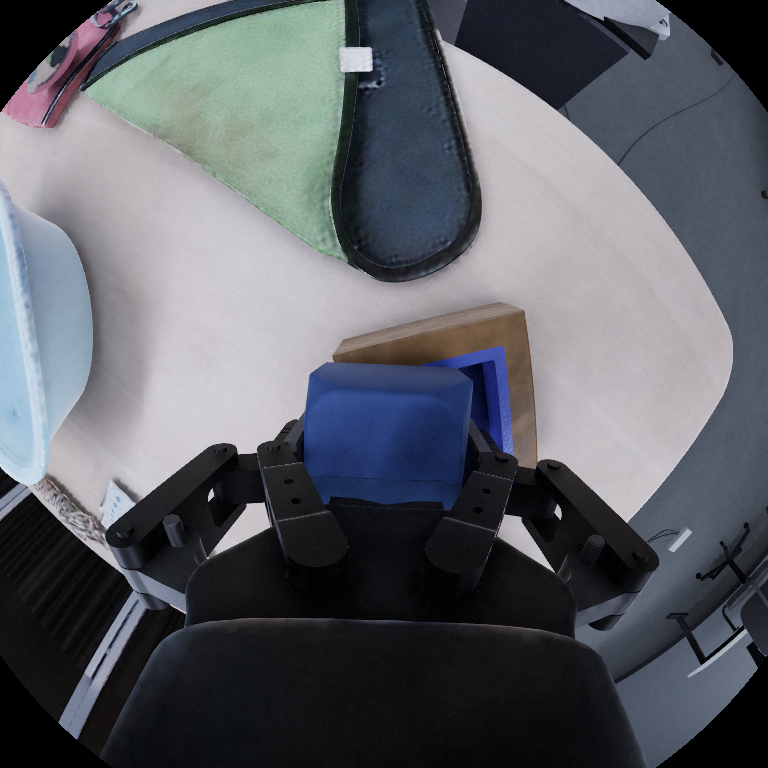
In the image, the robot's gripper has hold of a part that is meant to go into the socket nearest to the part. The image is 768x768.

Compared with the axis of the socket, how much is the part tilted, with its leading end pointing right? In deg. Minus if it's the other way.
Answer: -2

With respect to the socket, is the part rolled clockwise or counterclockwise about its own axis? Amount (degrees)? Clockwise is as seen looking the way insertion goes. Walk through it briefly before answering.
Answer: Across its leading end, its midline runs from x=324, y=426 to x=451, y=431
Matched to the socket, that would run from x=327, y=443 to x=450, y=414
So it's rolled about 17° clockwise
So: 17 degrees clockwise

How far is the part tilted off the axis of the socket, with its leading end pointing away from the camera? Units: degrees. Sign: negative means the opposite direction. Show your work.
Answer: Leading end at x=388, y=429
50 mm back along its center line: x=387, y=476
If it were straight, that would be at x=385, y=492
The difference has a component of 15.5 px toward the camera
At about 2.15 px/mm, that's 15.5 / 2.15 = 7.2 mm
Its back end leans asin(7.2 / 50) = 8° that way, so its leading end points away from the camera
So: 8

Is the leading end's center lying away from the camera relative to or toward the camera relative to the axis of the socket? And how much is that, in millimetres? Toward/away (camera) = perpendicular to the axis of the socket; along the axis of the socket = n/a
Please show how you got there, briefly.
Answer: Leading end at x=388, y=429, socket at x=443, y=432
Gap along the axis ≈ 8.0 mm
Pushed straight in, it lands at x=388, y=422
Its miss has a component of 17.6 px toward the camera
Scale that way ≈ 1.65 px/mm
Offset = 17.6 / 1.65 = 10.7 mm
So: 10.7 mm toward
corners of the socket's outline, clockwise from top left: x=367, y=389, x=494, y=359, x=506, y=466, x=398, y=492
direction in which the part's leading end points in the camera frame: [0.02, -0.20, 0.98]
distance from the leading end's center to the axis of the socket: 30.6 mm
